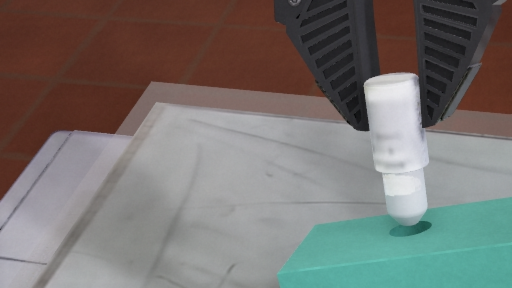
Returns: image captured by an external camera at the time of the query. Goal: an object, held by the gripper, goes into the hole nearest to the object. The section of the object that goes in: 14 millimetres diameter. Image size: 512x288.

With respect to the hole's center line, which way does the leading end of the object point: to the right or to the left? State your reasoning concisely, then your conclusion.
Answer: Leading end at (409, 223)
50 mm back along its center line: (391, 84)
If it were straight, that would be at (377, 85)
The difference has a component of 13.8 px to the right
At about 2.99 px/mm, that's 13.8 / 2.99 = 4.6 mm
Its rear end leans asin(4.6 / 50) = 5° that way, so its leading end points to the left
=> left
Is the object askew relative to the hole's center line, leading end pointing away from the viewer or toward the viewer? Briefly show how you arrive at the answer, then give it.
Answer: If it were straight, the object would be seen about 73° from end-on
It's seen about 70° from end-on
Its rear end leans 73 - 70 = 3° toward the viewer, so its leading end points away from the viewer
=> away
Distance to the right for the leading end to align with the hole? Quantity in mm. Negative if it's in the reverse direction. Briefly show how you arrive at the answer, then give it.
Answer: Leading end at (409, 223), hole at (410, 228)
Gap along the axis ≈ 1.9 mm
Pushed straight in, it lands at (410, 228)
Its miss has a component of 0.2 px to the right
Scale that way ≈ 2.89 px/mm
Offset = 0.2 / 2.89 = 0.1 mm
=> -0.1
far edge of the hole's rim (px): (408, 222)
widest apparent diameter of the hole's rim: 44 px
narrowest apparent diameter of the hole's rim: 13 px
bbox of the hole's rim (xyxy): [388, 220, 431, 236]
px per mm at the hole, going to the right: 2.9
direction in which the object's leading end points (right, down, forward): [0.16, 0.95, 0.26]
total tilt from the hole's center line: 6°
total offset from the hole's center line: 0.3 mm
